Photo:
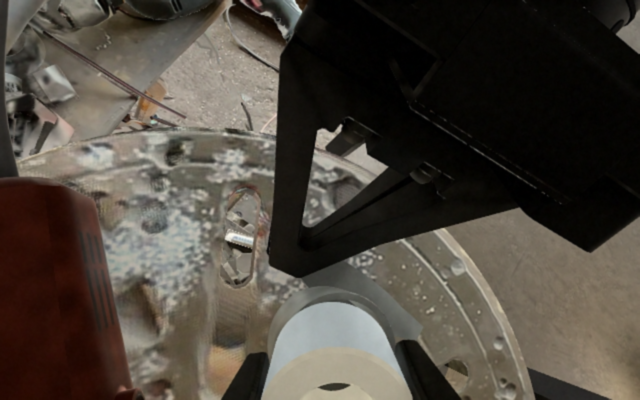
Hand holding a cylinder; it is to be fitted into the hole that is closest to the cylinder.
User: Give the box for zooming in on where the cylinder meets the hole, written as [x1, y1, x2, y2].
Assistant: [200, 160, 440, 400]
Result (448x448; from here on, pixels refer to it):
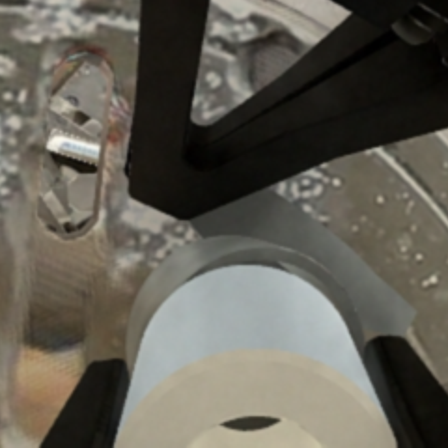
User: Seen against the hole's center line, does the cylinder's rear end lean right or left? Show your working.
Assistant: Leading end at (246, 368)
20 mm back along its center line: (252, 440)
If it were straight, that would be at (291, 409)
The difference has a component of 37.0 px left
At about 7.24 px/mm, that's 37.0 / 7.24 = 5.1 mm
Its rear end leans asin(5.1 / 20) = 15° that way, so its leading end points right
Answer: Left
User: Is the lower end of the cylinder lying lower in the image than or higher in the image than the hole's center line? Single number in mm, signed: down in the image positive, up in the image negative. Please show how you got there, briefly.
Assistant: Leading end at (246, 368), hole at (260, 366)
Gap along the axis ≈ 6.0 mm
Pushed straight in, it lands at (235, 358)
Its miss has a component of 9.8 px up in the image
Scale that way ≈ 6.22 px/mm
Offset = 9.8 / 6.22 = 1.6 mm
Answer: -1.6
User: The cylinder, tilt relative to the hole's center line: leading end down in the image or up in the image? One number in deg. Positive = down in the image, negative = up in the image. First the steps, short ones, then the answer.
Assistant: Leading end at (246, 368)
20 mm back along its center line: (252, 440)
If it were straight, that would be at (291, 409)
The difference has a component of 29.7 px down in the image
At about 8.06 px/mm, that's 29.7 / 8.06 = 3.7 mm
Its rear end leans asin(3.7 / 20) = 11° that way, so its leading end points up in the image
Answer: -11
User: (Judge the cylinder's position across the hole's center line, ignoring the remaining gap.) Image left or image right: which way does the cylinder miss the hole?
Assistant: Image left
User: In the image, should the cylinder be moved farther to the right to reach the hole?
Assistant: Yes
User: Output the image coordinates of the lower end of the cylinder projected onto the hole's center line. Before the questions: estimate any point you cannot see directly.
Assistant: (272, 376)
